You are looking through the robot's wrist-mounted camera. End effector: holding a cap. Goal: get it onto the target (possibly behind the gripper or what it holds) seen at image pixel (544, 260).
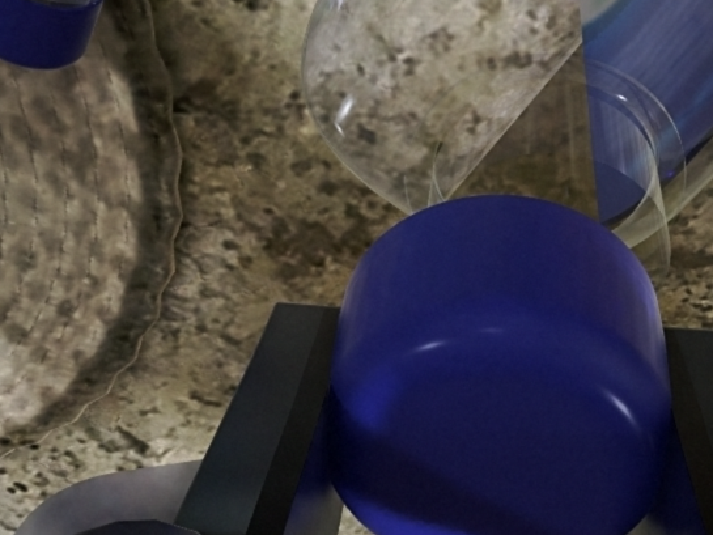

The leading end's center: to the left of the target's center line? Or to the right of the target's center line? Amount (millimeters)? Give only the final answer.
left, 4.5 mm
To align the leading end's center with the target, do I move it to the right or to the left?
right
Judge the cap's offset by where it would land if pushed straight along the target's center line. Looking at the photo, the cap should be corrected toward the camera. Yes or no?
Yes
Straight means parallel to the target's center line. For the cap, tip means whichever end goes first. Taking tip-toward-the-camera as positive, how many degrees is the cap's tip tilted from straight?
-4 degrees
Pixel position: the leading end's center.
(498, 331)
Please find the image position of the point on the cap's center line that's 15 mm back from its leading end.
(494, 435)
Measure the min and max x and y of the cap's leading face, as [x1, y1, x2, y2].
[342, 193, 659, 445]
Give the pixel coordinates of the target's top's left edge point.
(419, 259)
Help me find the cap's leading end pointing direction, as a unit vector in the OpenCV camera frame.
[0.08, -0.59, 0.81]
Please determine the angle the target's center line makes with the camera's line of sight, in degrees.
37°
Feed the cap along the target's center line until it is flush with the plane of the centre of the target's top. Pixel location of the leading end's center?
(500, 282)
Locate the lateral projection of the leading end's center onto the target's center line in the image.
(544, 308)
